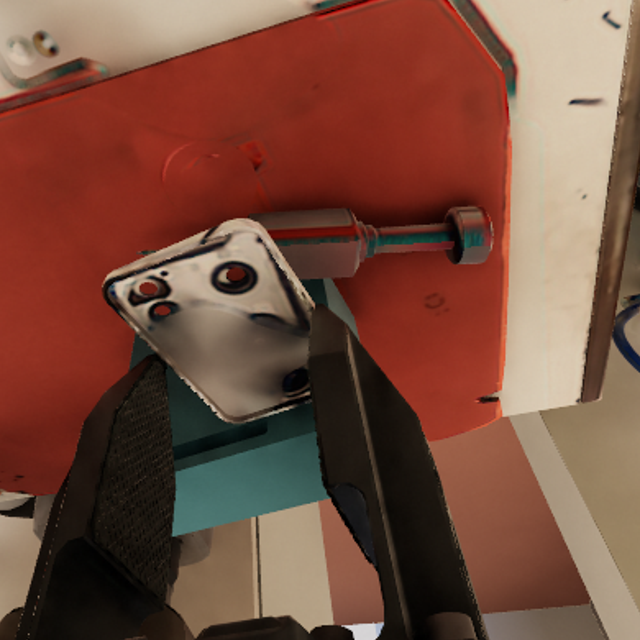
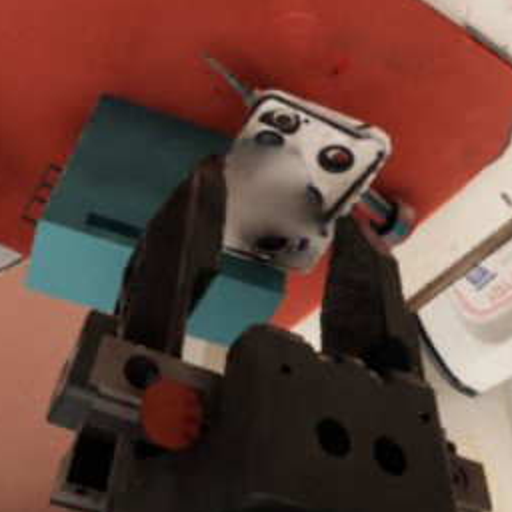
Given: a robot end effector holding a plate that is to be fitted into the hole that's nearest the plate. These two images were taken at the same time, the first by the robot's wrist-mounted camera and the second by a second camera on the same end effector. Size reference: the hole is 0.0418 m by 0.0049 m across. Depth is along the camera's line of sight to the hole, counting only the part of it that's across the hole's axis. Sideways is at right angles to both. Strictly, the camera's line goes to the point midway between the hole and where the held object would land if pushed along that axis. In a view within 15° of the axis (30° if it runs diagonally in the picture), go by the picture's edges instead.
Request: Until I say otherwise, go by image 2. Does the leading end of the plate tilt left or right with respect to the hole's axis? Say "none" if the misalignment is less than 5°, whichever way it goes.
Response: none
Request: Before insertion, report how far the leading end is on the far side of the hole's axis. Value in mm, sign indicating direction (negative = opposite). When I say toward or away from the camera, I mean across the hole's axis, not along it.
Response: +8.2
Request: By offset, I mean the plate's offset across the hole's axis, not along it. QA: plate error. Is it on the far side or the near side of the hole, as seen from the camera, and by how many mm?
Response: Far side, 8.2 mm
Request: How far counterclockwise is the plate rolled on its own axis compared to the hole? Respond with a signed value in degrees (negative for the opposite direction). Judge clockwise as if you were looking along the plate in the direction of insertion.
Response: +1
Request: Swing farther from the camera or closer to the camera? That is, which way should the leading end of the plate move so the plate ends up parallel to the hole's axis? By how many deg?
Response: closer, 1°
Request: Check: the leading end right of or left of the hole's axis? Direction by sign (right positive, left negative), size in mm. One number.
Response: +29.1
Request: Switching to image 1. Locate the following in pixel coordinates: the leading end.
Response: [294, 403]
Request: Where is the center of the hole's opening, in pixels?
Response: [201, 445]
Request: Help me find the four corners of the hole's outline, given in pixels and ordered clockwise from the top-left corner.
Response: [143, 455], [266, 417], [267, 433], [141, 470]
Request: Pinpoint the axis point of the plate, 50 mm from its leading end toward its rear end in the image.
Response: [200, 287]
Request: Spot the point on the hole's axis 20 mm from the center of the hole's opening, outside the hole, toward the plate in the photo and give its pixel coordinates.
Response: [163, 408]
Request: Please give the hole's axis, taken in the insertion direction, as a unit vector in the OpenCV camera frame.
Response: [0.50, 0.67, 0.55]
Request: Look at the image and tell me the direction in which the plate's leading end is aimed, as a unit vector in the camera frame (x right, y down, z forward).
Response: [0.49, 0.66, 0.57]
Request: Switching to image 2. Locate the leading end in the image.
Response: [248, 256]
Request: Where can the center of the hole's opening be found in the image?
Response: [153, 238]
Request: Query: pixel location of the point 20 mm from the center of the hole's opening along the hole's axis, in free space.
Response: [171, 194]
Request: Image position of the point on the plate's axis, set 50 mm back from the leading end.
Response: [312, 147]
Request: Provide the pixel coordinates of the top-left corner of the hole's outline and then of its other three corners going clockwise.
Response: [89, 211], [219, 252], [217, 264], [84, 223]
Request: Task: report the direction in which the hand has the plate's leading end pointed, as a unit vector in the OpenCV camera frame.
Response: [-0.37, 0.70, 0.62]
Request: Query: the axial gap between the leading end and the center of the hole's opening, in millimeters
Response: 1.7 mm
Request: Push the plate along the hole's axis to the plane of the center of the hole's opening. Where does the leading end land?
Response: [246, 260]
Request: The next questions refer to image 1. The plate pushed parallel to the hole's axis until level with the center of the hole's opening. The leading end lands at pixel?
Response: [296, 407]
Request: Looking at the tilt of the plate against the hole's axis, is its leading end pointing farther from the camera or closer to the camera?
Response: farther
